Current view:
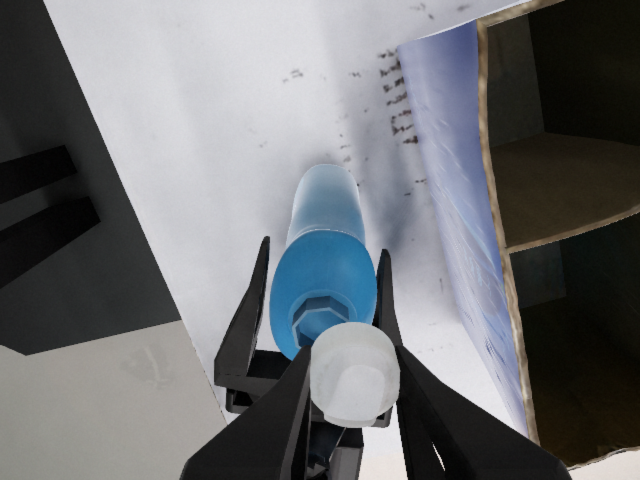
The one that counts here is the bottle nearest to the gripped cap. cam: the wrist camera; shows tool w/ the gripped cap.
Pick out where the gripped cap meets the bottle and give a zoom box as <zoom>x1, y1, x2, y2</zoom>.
<zoom>240, 260, 440, 460</zoom>
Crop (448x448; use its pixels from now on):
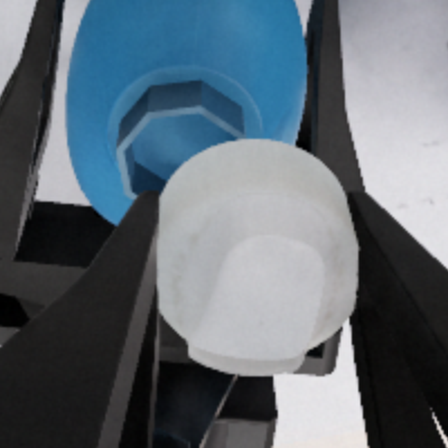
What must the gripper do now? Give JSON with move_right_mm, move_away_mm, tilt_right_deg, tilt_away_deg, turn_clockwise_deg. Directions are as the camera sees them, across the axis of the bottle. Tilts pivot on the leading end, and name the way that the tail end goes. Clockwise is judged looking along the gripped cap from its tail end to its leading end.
{"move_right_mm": -12.0, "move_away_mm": 6.5, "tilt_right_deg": 0, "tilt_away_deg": -1, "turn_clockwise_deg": 0}
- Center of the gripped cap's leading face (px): (252, 221)
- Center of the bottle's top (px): (183, 165)
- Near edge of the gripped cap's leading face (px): (252, 138)
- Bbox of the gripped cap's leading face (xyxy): [156, 139, 348, 297]
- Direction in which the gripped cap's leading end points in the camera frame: [0.02, -0.38, 0.93]
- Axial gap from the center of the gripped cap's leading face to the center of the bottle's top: 26.8 mm
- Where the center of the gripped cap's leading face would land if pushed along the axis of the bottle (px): (245, 134)
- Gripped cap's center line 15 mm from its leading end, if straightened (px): (257, 282)
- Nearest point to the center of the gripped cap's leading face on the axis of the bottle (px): (180, 255)
